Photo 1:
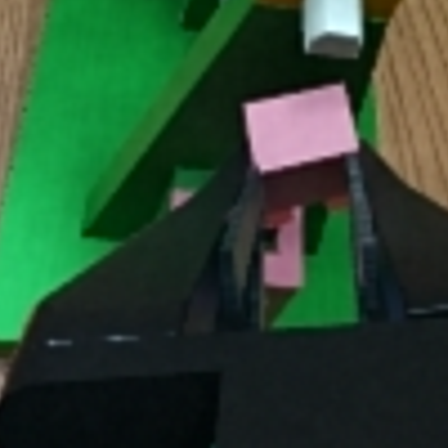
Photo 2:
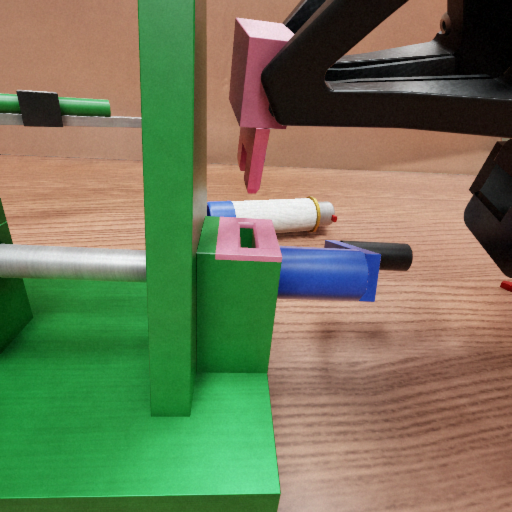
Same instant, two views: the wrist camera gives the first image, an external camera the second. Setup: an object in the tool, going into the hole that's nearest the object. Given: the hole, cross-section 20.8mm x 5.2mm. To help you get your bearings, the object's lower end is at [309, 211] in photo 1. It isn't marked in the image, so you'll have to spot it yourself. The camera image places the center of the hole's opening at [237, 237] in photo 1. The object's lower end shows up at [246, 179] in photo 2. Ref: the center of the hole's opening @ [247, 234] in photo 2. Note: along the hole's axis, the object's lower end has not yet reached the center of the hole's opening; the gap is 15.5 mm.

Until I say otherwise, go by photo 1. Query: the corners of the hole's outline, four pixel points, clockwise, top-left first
[194, 222], [280, 228], [280, 252], [192, 246]
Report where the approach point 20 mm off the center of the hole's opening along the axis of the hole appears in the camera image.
[257, 202]
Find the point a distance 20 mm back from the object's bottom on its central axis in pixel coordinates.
[306, 177]
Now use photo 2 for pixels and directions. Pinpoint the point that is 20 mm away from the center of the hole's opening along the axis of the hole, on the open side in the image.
[251, 175]
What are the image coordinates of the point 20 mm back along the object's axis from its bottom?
[254, 123]
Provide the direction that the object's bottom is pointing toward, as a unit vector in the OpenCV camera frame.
[-0.14, 0.70, 0.70]
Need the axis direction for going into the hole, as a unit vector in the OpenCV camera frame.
[-0.08, 0.89, 0.44]
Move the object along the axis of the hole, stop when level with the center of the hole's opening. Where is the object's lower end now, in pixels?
[244, 220]
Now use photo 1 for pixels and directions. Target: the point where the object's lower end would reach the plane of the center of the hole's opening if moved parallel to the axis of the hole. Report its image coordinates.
[291, 238]
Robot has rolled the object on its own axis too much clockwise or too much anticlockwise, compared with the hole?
anticlockwise
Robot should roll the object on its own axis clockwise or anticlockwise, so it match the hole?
clockwise
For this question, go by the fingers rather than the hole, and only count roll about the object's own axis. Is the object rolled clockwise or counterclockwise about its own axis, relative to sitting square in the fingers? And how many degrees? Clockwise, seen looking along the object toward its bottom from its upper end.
9.2° counterclockwise
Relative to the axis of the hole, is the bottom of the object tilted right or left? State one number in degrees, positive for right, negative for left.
18.1
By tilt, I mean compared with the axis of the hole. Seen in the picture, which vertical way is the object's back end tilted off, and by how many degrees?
Down, 3.9°
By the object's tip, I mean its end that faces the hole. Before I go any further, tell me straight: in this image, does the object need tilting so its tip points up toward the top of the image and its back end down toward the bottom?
No
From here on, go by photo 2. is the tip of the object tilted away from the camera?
yes
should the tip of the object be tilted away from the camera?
no
